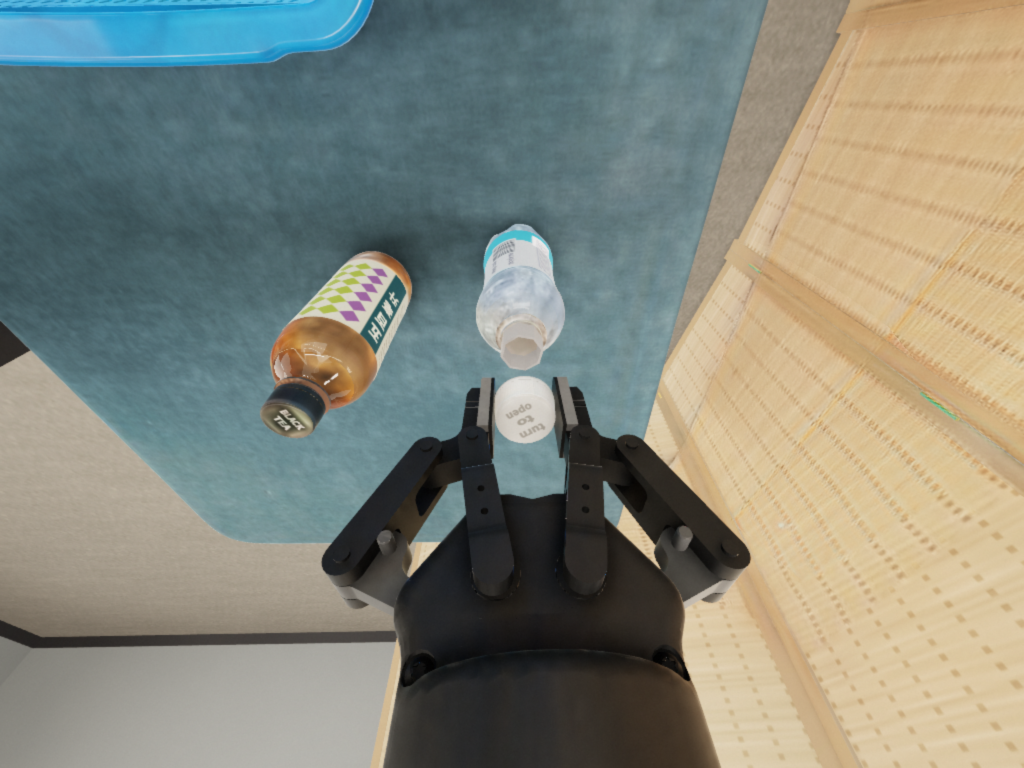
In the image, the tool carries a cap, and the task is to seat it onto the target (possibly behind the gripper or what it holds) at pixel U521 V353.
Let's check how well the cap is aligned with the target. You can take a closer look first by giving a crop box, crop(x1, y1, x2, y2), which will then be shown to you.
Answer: crop(430, 290, 590, 450)
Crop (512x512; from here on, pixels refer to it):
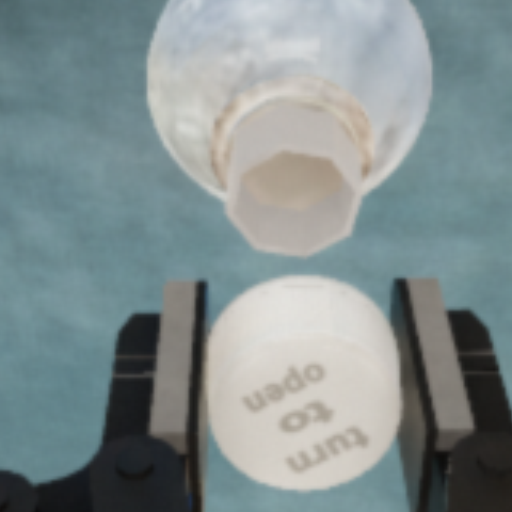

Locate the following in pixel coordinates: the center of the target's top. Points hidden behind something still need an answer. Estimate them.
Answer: [293, 203]

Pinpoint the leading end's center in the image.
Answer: [300, 358]

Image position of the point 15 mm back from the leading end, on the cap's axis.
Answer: [305, 411]

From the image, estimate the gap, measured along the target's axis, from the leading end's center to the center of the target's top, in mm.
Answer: 36.4 mm

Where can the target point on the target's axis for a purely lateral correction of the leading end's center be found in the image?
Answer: [298, 332]

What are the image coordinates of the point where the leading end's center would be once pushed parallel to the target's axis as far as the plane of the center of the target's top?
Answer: [295, 228]

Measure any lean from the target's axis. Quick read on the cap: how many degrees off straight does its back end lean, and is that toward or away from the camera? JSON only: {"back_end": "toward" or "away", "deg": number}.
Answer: {"back_end": "toward", "deg": 10}

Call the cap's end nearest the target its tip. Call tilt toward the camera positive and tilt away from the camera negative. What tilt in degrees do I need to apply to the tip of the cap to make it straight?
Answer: +10°

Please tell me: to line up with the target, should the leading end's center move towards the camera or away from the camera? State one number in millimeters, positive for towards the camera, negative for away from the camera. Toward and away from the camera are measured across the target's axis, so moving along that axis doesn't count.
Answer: 5.6

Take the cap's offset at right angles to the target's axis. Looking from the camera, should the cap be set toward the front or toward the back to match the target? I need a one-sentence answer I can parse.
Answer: It should be set toward the front.
